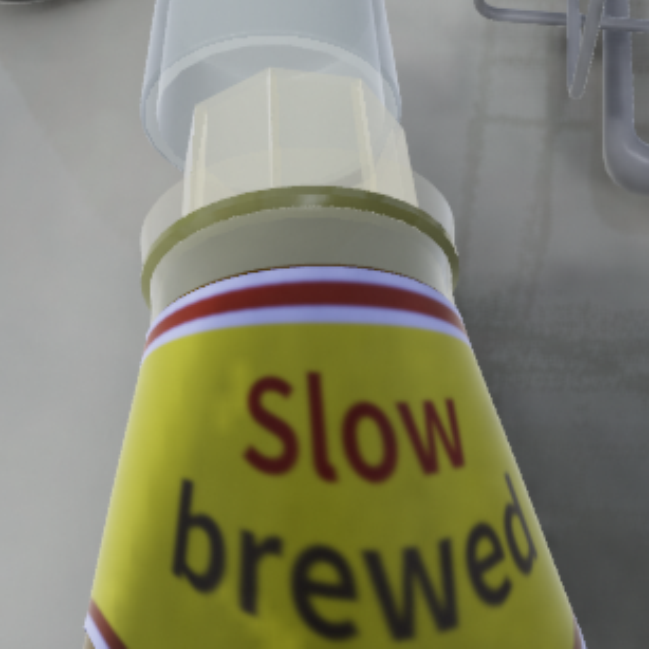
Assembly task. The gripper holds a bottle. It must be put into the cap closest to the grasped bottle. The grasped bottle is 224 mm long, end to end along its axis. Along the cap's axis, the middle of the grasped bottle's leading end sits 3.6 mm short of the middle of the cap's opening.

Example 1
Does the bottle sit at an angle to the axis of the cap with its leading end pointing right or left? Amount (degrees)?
Left, 1 degree
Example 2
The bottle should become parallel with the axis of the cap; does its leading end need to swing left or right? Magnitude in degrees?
Right, 1 degree
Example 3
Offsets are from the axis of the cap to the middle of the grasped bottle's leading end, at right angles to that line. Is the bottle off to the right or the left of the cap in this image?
The right
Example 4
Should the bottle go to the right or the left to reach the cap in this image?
The left
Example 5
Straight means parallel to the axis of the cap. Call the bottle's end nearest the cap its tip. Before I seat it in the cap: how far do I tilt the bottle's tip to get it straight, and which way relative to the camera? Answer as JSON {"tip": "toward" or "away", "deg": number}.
{"tip": "toward", "deg": 6}
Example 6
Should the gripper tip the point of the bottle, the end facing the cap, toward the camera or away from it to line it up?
Toward the camera
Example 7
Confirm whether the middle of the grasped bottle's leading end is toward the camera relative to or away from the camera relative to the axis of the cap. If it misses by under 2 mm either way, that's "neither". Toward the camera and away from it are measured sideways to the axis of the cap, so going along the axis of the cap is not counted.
neither
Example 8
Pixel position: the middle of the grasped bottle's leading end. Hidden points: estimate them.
[292, 146]
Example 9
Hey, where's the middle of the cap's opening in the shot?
[270, 122]
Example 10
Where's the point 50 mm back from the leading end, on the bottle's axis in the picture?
[323, 578]
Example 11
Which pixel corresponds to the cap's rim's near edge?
[267, 43]
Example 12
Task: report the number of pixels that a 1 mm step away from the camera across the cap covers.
5.0
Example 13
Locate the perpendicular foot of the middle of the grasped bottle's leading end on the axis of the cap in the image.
[271, 146]
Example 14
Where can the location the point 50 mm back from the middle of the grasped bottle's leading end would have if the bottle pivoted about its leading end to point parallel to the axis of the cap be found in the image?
[311, 585]
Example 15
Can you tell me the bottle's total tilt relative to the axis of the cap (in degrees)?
6 degrees
